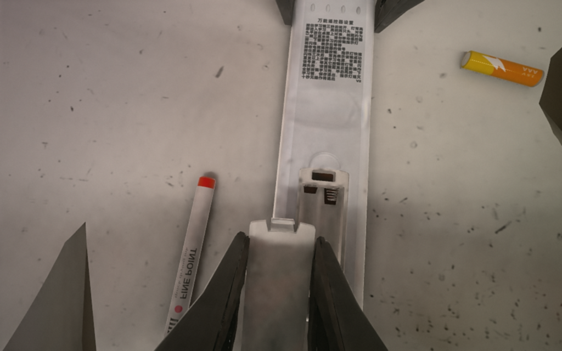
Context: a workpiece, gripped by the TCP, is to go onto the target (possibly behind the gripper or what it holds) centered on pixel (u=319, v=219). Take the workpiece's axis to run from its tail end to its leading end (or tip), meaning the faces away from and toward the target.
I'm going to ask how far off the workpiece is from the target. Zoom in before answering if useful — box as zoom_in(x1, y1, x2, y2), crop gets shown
zoom_in(130, 31, 450, 351)
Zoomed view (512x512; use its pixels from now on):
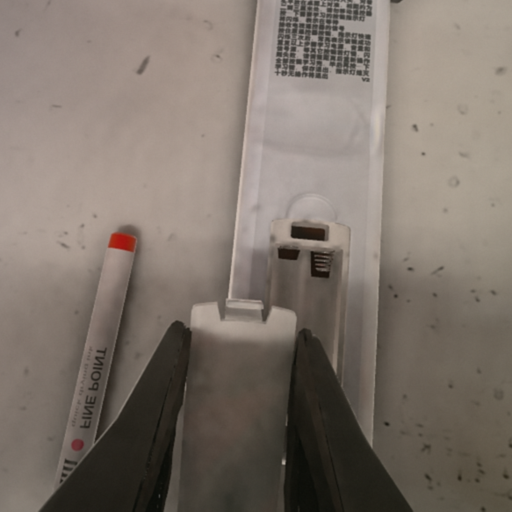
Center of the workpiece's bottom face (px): x=243, y=302
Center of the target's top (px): x=303, y=301
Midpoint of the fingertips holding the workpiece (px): x=240, y=347
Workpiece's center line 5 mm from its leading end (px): x=243, y=307
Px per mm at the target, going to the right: 3.2
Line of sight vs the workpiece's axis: 17 degrees
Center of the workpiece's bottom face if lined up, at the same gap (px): x=315, y=301
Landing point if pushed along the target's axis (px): x=243, y=301
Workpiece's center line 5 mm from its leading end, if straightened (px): x=243, y=302

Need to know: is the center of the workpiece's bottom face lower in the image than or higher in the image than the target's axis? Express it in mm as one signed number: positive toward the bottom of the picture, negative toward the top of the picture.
0.2

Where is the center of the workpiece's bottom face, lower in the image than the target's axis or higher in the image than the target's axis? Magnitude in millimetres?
Lower, 0.2 mm

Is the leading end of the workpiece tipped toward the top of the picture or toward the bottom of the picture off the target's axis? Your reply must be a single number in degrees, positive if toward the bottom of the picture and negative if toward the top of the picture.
-16
